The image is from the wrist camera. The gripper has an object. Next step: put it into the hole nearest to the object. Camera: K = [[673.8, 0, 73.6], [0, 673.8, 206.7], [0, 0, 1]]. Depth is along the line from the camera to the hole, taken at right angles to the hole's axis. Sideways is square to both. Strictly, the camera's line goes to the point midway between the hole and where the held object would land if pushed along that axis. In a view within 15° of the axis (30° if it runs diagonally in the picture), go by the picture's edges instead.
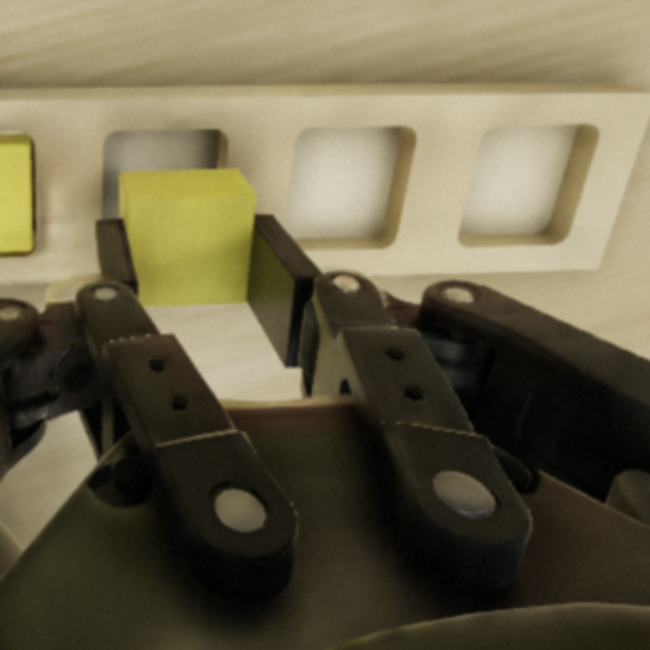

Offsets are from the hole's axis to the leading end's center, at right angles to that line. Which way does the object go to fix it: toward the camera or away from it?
Toward the camera, 6 mm.

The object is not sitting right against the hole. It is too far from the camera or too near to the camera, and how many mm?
Too far from the camera, by 6 mm.
